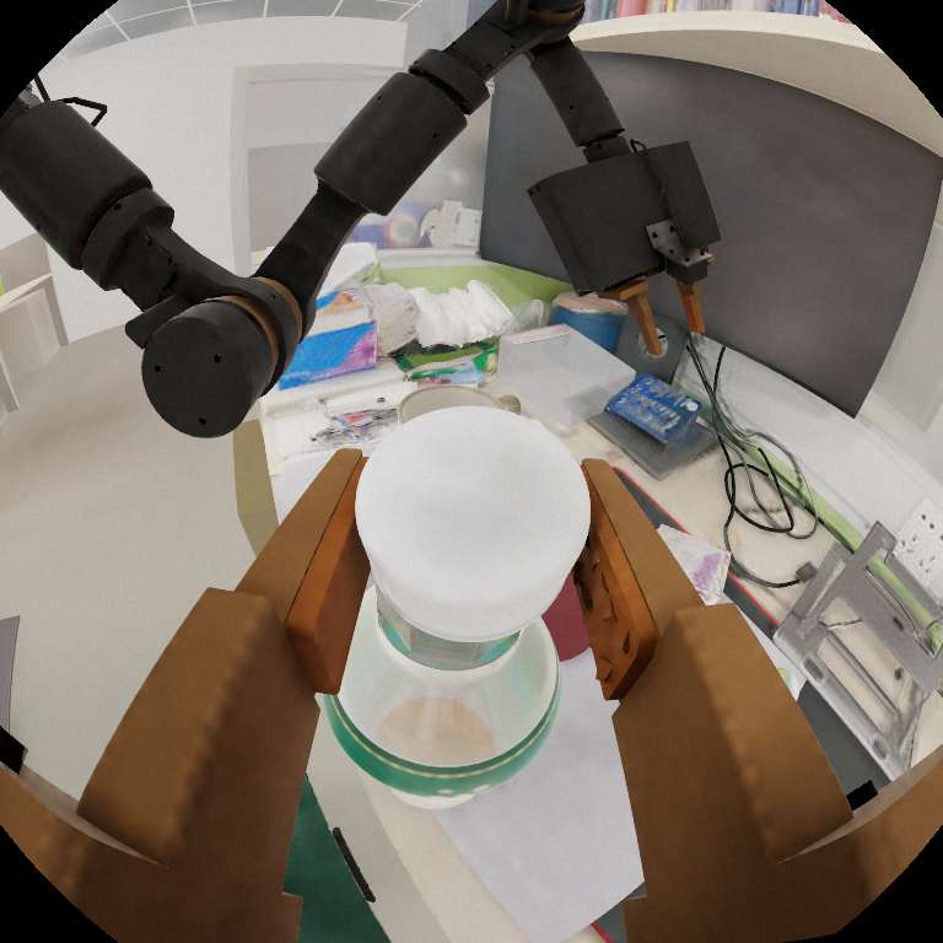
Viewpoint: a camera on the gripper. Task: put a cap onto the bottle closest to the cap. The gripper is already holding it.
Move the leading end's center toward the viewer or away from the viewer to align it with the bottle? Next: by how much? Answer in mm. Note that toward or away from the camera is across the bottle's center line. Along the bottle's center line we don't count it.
2.4 mm toward

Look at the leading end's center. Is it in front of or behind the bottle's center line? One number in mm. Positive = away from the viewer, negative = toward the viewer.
2.4

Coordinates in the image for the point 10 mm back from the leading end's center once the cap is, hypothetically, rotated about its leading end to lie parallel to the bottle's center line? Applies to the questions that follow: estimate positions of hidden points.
[477, 498]

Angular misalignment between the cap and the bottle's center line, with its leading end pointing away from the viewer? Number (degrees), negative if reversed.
15

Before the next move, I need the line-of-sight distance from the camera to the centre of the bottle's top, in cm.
6.4 cm

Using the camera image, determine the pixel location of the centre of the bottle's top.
[454, 572]

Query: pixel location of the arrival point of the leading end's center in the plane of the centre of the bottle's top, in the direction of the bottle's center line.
[467, 562]

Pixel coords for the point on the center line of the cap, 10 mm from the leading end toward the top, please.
[472, 513]

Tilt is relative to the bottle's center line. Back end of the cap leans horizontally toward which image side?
Left

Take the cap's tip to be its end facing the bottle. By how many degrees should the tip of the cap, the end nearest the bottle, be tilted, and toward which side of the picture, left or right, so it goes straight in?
2° to the left

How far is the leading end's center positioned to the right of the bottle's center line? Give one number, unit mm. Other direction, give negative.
1.7

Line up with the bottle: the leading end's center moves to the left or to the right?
left

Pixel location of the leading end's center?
[470, 544]

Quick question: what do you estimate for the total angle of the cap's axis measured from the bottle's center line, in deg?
15
